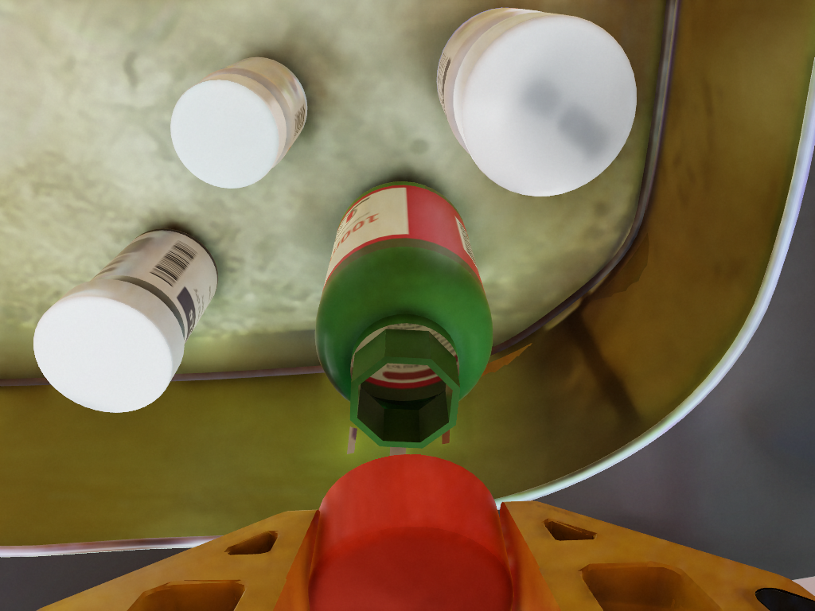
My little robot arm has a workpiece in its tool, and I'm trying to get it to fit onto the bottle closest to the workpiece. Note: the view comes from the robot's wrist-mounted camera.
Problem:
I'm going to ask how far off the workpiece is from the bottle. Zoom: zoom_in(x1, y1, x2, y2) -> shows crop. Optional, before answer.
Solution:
zoom_in(230, 191, 650, 611)
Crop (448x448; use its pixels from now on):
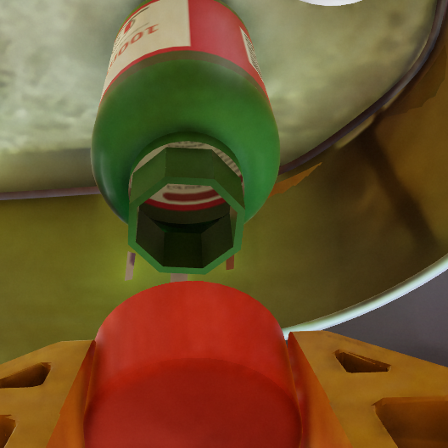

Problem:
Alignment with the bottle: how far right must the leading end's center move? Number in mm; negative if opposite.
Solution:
0
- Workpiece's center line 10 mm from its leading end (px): (191, 413)
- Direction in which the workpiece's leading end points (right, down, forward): [-0.02, -0.43, 0.90]
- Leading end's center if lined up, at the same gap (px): (187, 348)
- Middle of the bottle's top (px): (185, 227)
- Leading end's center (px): (189, 356)

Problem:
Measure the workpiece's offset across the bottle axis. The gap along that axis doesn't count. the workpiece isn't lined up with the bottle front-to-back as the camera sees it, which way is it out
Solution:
back, away from the camera

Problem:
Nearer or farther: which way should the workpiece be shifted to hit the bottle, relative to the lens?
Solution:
Nearer
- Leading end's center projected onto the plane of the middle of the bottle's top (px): (187, 234)
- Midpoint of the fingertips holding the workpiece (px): (193, 367)
